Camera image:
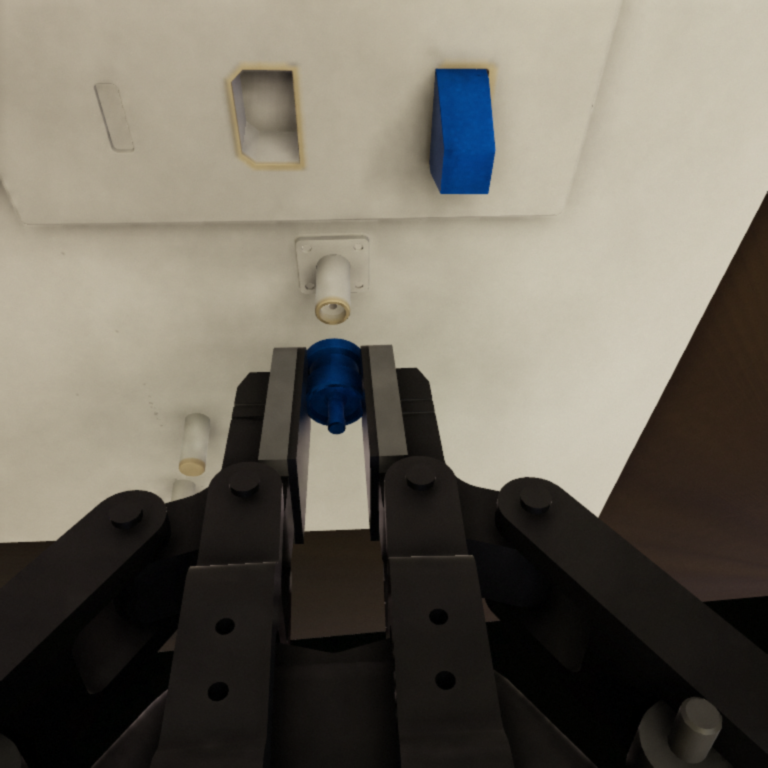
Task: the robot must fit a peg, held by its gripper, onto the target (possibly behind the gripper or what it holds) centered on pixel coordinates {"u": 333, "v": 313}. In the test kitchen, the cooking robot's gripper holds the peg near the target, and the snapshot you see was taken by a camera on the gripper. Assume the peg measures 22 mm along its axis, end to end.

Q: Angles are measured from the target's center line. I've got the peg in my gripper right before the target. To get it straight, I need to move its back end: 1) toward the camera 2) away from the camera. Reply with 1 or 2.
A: 2

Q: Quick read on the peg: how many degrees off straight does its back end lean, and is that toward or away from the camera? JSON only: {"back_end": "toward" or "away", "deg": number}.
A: {"back_end": "toward", "deg": 9}

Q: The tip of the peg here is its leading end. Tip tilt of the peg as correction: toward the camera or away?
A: As correction, the tip should be tilted 9° toward the camera.

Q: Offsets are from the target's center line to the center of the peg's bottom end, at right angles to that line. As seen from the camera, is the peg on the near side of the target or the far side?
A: far
